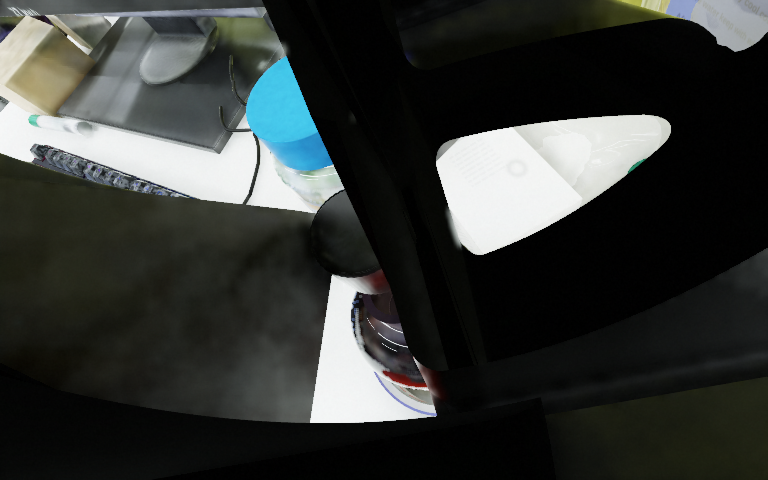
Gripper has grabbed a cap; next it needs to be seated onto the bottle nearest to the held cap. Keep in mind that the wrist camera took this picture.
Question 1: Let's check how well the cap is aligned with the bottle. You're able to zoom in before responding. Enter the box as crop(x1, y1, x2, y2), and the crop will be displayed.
crop(300, 160, 520, 380)
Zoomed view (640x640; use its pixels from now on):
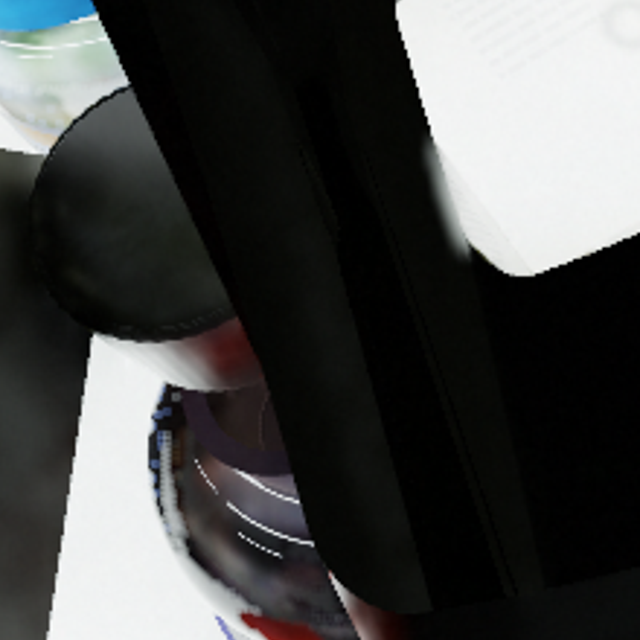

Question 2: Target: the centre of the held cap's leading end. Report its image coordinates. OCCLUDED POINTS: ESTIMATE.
(222, 268)

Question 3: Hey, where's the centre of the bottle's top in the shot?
(275, 376)

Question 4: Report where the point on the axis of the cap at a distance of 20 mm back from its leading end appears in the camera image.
(163, 196)

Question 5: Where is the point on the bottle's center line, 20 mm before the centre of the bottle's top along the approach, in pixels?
(220, 319)

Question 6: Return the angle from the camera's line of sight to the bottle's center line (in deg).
21.6 degrees

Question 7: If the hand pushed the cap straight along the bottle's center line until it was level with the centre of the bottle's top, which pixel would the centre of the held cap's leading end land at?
(249, 301)

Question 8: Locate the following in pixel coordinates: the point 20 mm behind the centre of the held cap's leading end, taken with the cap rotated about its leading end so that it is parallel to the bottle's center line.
(154, 188)

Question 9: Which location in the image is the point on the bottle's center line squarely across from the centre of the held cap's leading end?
(249, 349)

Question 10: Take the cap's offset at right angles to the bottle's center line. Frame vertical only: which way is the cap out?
Toward the top

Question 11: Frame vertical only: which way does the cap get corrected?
Toward the bottom

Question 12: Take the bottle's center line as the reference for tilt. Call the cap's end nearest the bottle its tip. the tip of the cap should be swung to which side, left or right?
right

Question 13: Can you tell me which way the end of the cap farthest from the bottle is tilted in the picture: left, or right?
Right

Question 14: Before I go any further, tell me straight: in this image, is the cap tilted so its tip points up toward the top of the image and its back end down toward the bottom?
Yes

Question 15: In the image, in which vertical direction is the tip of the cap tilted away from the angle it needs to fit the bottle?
Up

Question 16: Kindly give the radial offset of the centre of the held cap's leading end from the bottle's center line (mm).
10 mm
